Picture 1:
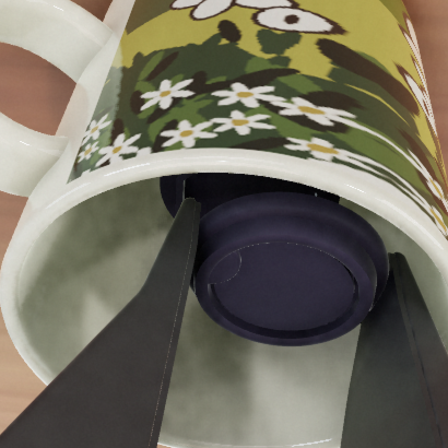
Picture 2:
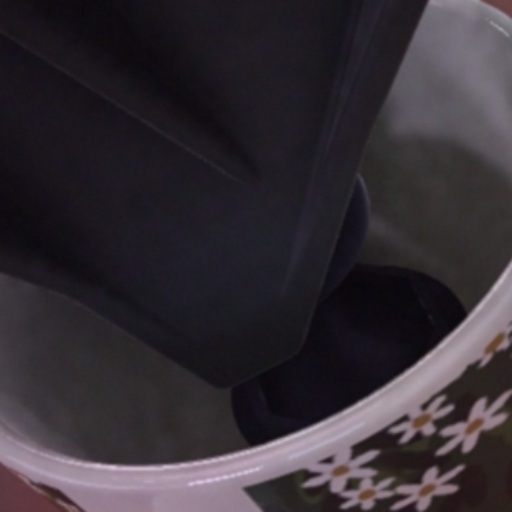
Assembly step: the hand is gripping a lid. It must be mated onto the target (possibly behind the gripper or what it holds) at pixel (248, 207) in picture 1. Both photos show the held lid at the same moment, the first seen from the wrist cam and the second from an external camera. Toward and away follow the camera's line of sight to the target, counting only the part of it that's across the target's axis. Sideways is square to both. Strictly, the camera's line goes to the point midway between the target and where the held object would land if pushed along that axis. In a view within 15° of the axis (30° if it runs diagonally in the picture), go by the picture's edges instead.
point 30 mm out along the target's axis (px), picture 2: (255, 193)
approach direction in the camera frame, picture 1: [0.11, -0.71, 0.69]
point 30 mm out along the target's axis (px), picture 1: (236, 329)
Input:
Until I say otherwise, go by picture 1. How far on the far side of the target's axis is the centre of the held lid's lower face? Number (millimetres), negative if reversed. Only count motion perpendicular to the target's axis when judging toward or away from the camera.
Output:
-5.1
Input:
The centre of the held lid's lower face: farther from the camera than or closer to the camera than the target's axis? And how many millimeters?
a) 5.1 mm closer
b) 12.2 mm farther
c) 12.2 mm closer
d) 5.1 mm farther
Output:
a
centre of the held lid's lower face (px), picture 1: (285, 262)
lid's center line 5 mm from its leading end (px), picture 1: (283, 284)
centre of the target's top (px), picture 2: (340, 342)
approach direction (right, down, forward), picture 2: [0.27, 0.63, 0.73]
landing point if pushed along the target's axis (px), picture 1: (288, 191)
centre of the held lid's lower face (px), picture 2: (238, 241)
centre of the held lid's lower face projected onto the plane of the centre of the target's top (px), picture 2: (289, 326)
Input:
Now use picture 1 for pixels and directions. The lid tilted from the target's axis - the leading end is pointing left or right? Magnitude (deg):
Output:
right, 1 deg
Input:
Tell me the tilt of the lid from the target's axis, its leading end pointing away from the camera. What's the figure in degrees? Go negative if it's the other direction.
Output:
-1
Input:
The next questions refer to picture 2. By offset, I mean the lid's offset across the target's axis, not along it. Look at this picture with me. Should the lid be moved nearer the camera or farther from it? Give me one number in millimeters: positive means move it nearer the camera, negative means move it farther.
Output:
+7.7 mm
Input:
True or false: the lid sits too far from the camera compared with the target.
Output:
True
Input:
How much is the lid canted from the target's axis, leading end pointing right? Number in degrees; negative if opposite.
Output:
-1
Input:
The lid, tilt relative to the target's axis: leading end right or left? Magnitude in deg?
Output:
left, 1 deg
